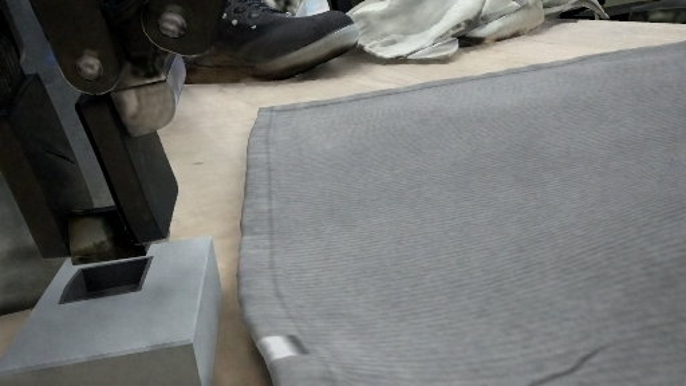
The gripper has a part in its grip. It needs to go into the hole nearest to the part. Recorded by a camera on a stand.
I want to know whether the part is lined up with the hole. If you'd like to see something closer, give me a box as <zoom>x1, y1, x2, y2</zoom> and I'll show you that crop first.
<zoom>30, 136, 280, 386</zoom>
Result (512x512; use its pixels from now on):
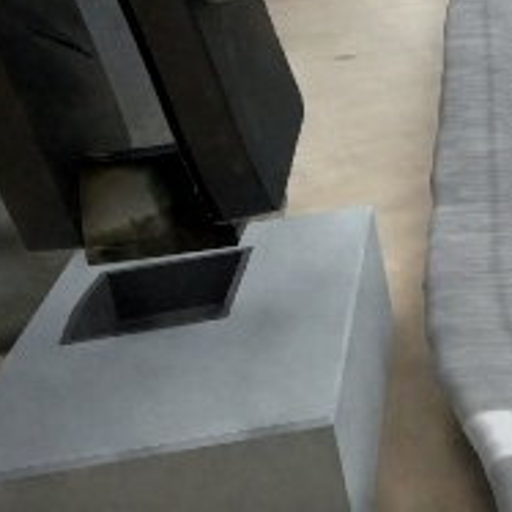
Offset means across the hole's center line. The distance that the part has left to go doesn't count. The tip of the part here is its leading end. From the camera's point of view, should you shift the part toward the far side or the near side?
The far side
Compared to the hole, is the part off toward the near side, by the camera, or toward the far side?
Toward the near side, 15.2 mm.
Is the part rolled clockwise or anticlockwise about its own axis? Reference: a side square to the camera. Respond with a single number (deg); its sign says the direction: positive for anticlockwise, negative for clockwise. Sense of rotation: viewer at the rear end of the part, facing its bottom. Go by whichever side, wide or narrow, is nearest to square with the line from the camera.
-15.1
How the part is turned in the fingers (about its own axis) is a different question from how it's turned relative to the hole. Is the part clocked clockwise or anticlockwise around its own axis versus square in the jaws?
Anticlockwise
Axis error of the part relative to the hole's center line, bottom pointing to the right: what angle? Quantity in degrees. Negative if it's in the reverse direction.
-1.1
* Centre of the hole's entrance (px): (157, 293)
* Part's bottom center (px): (178, 226)
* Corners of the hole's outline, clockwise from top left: (102, 274), (244, 251), (219, 315), (61, 341)
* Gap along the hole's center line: 12.7 mm
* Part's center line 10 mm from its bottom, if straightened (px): (160, 145)
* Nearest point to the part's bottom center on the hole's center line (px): (135, 199)
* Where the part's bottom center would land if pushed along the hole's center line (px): (202, 326)
